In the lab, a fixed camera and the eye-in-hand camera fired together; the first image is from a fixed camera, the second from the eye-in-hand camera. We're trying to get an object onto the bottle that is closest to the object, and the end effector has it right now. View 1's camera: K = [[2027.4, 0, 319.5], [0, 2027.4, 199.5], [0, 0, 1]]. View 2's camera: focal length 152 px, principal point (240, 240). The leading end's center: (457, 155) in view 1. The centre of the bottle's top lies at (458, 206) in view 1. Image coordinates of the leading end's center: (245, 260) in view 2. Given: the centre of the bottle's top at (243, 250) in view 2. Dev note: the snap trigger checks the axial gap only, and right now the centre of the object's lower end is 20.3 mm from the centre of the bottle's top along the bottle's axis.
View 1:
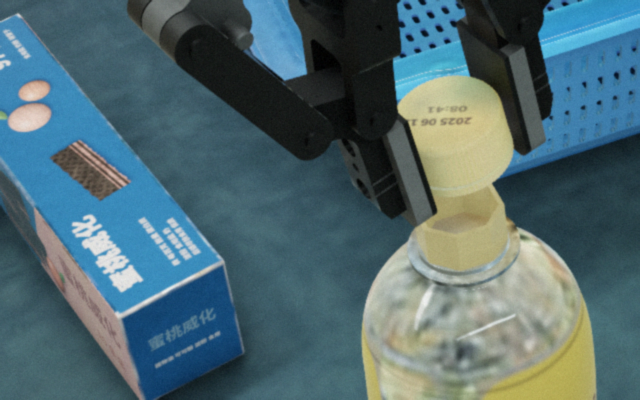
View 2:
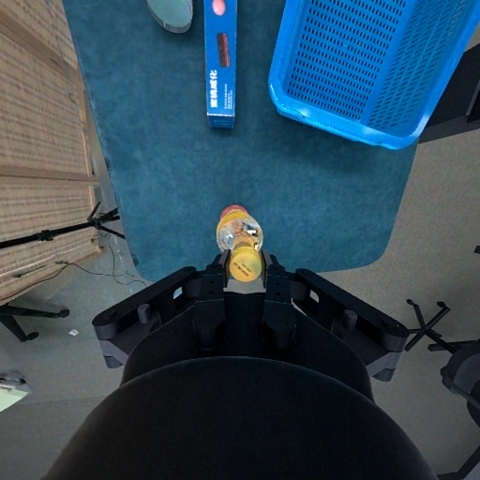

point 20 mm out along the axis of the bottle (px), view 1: (450, 152)
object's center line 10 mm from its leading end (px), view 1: (450, 130)
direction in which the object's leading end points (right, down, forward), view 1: [0.25, 0.67, 0.70]
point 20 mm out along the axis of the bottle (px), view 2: (245, 257)
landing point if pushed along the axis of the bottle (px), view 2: (243, 252)
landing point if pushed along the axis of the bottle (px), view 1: (465, 210)

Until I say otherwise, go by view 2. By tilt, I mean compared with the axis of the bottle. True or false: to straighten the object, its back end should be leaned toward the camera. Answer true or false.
false

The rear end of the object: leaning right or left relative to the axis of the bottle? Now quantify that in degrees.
left, 7°

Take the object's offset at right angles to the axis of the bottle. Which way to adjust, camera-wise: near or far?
Near.

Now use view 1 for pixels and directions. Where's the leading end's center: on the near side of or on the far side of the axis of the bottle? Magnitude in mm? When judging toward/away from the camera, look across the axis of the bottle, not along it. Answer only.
near side, 2.2 mm

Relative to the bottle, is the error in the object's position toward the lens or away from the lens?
Toward the lens

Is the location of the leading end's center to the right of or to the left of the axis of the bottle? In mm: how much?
right, 1.8 mm
